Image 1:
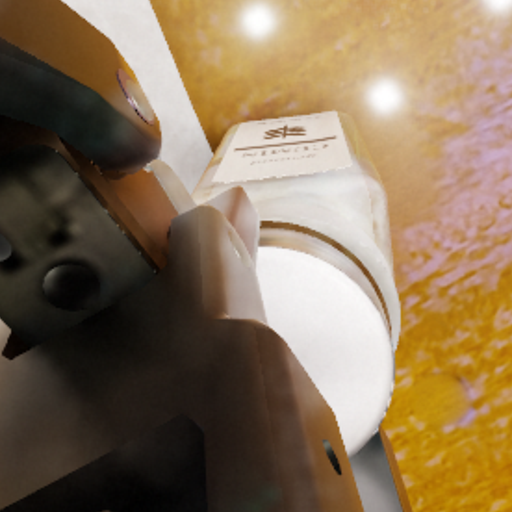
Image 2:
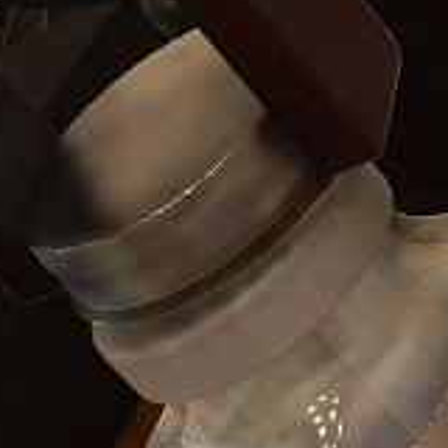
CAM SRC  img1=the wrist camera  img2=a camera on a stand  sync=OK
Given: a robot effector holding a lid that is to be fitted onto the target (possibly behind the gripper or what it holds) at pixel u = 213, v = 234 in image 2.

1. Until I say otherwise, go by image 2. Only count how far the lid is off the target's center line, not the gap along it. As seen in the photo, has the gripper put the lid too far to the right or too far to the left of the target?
It has put it too far to the right.
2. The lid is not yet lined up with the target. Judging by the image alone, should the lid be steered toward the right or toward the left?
Toward the left
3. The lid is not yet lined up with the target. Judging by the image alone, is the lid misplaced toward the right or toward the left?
Toward the right
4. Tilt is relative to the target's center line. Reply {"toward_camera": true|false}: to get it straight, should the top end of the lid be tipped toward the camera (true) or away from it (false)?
{"toward_camera": false}
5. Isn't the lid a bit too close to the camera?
No
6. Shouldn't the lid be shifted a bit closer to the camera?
Yes
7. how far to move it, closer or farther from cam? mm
closer, 3.1 mm
